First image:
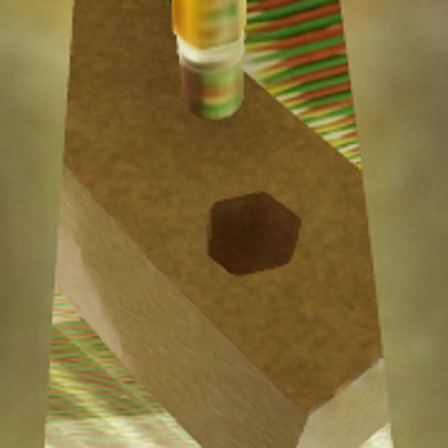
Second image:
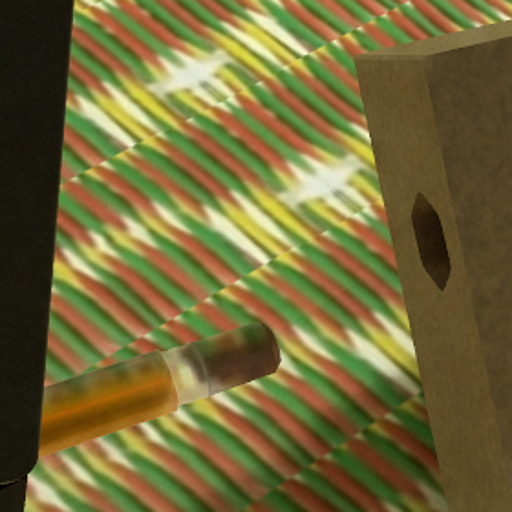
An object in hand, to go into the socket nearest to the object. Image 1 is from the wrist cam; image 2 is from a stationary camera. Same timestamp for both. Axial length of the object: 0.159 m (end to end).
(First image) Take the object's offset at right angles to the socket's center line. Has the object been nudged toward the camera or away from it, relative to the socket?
Away from it
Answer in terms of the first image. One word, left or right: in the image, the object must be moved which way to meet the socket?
right
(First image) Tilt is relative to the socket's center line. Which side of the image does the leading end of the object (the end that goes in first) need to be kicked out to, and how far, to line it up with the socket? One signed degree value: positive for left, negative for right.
3°
